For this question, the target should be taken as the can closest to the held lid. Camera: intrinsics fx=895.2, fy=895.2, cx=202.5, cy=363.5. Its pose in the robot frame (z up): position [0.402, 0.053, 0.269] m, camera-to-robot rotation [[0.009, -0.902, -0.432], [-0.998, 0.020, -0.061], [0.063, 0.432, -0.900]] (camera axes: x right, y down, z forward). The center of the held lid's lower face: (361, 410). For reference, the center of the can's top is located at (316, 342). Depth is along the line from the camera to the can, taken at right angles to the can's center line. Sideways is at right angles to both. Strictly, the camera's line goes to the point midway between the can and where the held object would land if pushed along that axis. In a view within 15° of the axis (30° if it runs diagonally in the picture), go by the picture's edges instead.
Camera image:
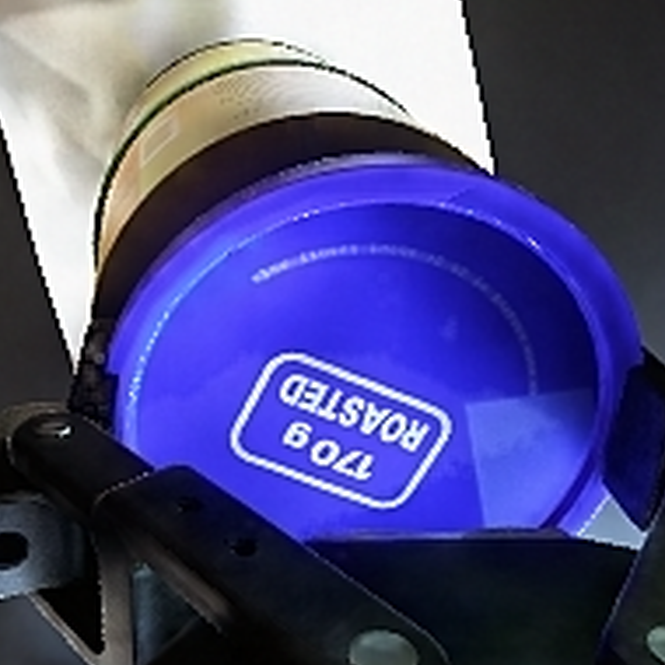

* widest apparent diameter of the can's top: 458 px
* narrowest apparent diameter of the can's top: 406 px
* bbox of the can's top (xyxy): [90, 111, 538, 527]
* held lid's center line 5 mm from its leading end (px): (366, 426)
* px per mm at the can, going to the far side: 4.9
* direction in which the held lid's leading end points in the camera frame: [-0.02, -0.45, 0.89]
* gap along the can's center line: 17.2 mm
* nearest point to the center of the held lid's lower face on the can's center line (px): (335, 384)
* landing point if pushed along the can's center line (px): (340, 366)
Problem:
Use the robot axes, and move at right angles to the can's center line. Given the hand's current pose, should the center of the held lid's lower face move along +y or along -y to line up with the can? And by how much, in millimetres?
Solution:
+y, 4.7 mm
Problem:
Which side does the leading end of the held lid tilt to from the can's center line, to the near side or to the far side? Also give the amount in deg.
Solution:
0 degrees
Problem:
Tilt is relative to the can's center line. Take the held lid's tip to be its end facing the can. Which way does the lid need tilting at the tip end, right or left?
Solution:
Left
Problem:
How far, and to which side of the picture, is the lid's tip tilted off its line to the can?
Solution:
3° to the right
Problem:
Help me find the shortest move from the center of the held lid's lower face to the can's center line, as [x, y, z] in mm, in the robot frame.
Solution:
[5.0, 4.7, 0.0]
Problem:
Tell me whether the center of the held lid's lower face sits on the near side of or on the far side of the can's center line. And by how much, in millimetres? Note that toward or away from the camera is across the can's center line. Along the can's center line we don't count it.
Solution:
far side, 6.6 mm
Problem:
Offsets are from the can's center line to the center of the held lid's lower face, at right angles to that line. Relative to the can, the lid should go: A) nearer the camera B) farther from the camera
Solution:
A
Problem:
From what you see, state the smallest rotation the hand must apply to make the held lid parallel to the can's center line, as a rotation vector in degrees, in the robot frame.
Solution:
[2, 1, 0]
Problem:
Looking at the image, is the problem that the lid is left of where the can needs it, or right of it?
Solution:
It's right of it.
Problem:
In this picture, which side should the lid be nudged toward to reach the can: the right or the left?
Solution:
It should be nudged toward the left.
